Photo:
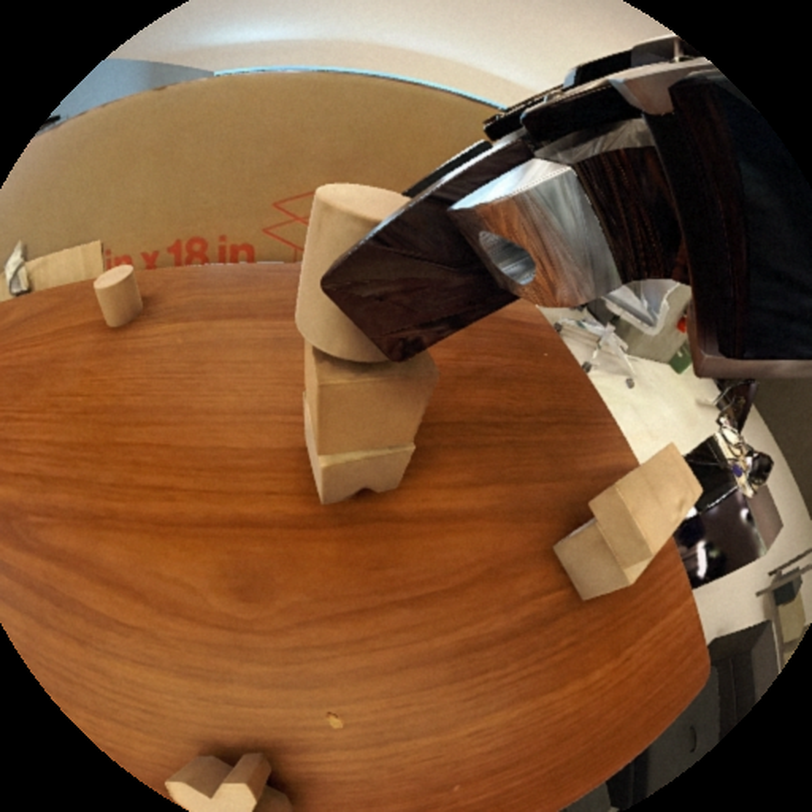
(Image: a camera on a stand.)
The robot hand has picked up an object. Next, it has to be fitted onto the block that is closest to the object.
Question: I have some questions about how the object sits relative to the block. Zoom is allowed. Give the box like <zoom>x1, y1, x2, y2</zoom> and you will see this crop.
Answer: <zoom>140, 130, 480, 470</zoom>
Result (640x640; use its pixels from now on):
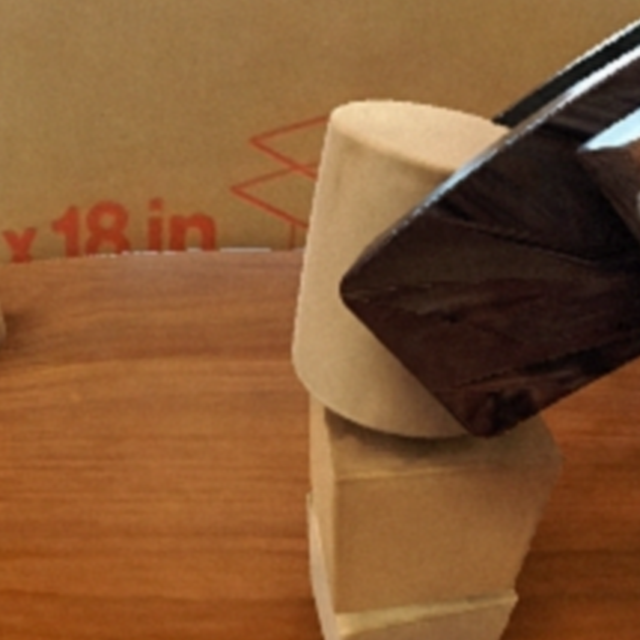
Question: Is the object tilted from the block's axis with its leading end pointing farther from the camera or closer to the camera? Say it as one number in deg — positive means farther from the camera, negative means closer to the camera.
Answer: 0
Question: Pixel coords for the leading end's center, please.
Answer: (403, 363)
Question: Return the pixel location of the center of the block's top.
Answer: (429, 390)
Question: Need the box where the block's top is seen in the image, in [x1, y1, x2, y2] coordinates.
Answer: [309, 331, 569, 479]
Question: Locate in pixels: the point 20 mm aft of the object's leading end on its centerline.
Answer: (444, 221)
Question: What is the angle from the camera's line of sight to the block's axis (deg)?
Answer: 53
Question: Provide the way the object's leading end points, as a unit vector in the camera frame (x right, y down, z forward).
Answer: [-0.31, 0.63, 0.71]
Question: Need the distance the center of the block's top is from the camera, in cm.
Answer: 7.9 cm
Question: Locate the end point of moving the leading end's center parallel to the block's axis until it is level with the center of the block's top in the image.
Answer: (400, 386)
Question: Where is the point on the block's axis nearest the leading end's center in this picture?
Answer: (433, 368)
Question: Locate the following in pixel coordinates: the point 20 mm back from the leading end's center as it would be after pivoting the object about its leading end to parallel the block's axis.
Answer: (426, 218)
